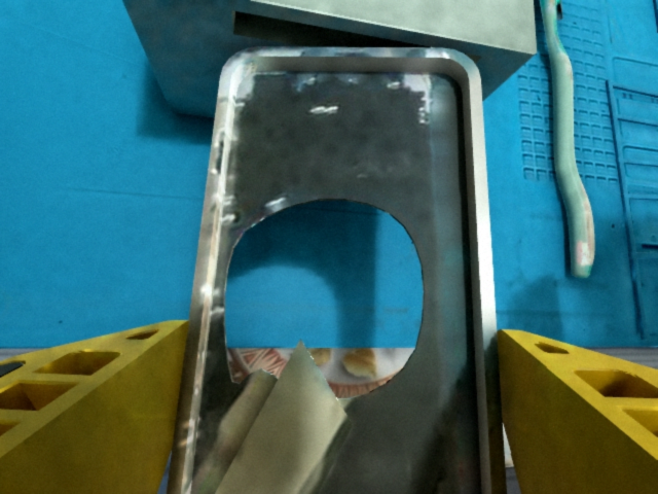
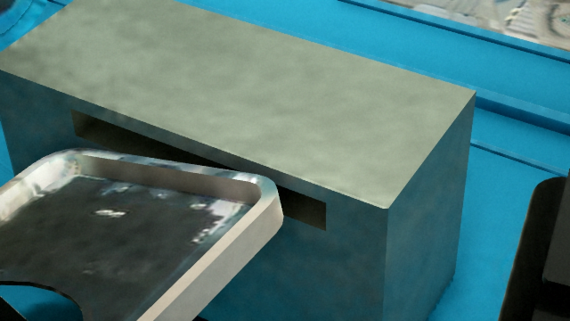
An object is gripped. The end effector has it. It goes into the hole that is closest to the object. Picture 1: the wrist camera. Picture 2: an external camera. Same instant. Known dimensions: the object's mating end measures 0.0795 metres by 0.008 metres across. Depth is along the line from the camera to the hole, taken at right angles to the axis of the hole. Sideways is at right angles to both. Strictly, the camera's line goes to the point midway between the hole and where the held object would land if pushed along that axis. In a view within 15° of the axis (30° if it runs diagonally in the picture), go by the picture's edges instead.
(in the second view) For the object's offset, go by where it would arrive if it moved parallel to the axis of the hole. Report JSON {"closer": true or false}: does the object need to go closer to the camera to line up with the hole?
{"closer": true}
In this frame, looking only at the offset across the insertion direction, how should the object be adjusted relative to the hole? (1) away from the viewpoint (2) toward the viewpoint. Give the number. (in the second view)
2
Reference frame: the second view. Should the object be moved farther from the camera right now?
No
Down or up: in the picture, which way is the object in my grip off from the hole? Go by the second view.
up
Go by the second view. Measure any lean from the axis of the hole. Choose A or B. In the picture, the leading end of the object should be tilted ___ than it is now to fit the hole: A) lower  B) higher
B
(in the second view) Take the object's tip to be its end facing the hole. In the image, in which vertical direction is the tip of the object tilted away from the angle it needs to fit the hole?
Down
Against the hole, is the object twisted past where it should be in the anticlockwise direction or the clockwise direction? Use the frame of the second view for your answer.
anticlockwise
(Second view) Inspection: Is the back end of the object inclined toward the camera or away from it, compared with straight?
The back end is inclined 2° toward the camera.
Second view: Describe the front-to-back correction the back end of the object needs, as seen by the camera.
Leaning away from the camera
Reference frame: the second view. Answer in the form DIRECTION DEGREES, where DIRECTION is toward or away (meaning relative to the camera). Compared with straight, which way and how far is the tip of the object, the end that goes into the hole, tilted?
away 2
